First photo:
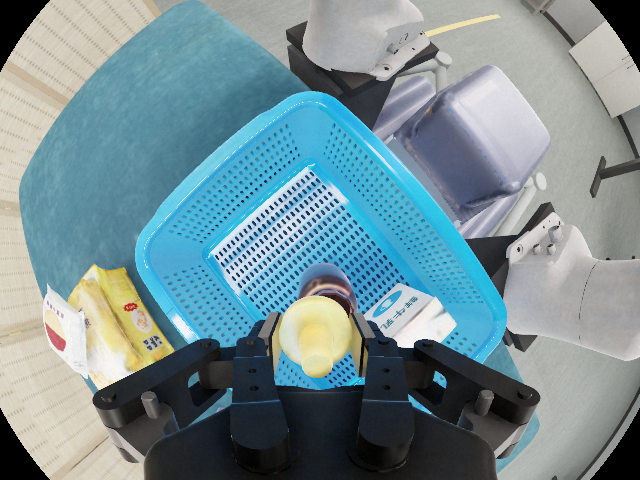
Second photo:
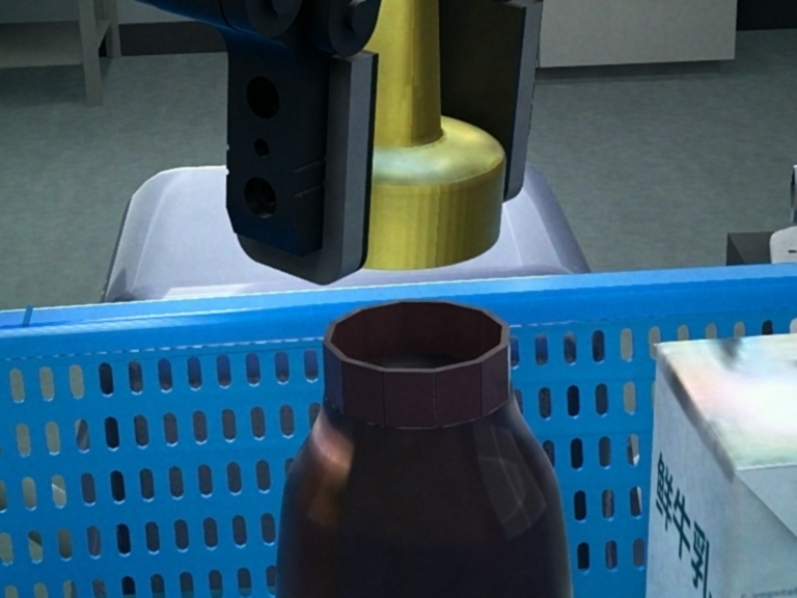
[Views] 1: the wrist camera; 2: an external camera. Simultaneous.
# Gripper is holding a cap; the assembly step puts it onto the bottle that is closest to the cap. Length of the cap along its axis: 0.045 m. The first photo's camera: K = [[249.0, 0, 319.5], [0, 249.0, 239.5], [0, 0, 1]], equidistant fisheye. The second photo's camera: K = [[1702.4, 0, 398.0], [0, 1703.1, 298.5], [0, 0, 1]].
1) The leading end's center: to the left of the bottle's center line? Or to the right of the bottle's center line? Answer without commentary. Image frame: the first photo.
Left
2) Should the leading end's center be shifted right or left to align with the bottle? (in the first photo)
Right
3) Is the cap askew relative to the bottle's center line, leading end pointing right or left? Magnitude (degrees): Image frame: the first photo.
0.7 degrees left
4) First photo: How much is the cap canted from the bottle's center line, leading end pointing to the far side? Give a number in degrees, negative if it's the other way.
-5.0
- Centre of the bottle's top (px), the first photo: [329, 316]
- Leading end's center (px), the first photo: [315, 327]
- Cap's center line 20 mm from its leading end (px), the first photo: [316, 342]
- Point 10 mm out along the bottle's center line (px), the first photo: [330, 320]
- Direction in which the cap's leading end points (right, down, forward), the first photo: [-0.03, -0.05, 1.00]
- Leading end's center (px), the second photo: [383, 225]
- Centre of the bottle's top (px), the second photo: [416, 333]
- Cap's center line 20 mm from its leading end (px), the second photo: [389, 114]
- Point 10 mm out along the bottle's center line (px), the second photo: [415, 282]
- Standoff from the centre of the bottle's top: 23.7 mm
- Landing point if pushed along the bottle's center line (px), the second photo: [387, 352]
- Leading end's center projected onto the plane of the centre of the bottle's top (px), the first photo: [315, 317]
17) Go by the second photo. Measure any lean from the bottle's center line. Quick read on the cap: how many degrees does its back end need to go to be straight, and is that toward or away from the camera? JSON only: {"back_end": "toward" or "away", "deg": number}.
{"back_end": "away", "deg": 2.0}
